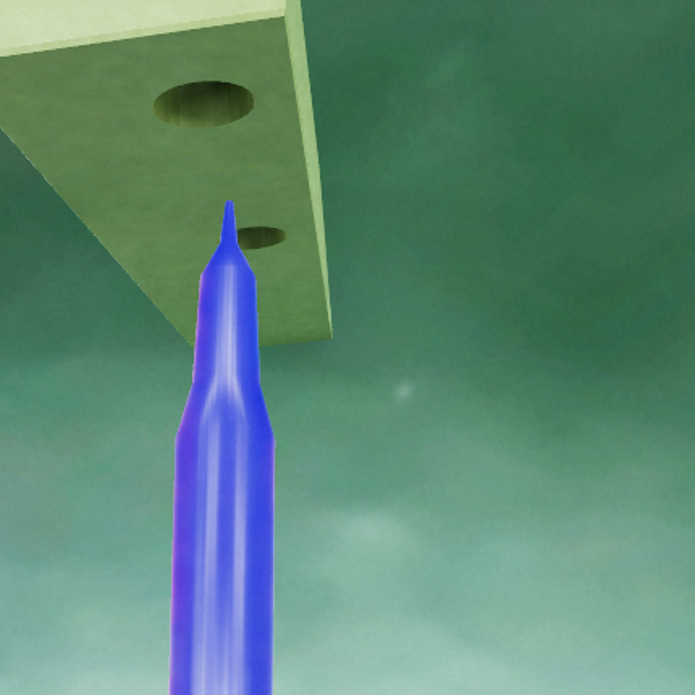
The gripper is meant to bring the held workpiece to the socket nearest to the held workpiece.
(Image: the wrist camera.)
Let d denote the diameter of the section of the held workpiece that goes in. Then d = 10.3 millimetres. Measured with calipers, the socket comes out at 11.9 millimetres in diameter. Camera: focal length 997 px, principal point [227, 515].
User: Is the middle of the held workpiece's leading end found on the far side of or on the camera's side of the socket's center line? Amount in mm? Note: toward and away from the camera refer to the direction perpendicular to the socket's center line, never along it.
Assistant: Camera's side, 4.9 mm
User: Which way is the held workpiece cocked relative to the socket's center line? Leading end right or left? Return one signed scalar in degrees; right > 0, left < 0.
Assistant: +5.0
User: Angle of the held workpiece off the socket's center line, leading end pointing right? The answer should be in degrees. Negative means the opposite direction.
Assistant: +5.0
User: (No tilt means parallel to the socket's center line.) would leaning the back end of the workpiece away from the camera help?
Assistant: yes
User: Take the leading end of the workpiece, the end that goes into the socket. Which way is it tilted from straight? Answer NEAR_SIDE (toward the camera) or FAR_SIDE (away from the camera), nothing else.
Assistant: FAR_SIDE
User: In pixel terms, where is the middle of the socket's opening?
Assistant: [203, 105]
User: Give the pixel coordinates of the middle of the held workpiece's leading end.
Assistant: [229, 202]
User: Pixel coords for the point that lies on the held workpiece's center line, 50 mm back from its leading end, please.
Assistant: [221, 661]
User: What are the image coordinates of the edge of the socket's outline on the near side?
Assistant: [201, 81]
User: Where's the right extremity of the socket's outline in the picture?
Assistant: [255, 101]
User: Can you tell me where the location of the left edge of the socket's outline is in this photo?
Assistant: [152, 109]
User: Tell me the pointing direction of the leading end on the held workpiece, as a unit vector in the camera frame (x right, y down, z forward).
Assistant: [0.02, -0.98, 0.20]
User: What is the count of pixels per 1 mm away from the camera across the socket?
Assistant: 3.9
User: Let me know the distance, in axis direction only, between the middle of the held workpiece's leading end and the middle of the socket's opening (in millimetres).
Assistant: 13.2 mm
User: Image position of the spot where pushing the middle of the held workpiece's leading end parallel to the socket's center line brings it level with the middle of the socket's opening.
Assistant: [220, 84]
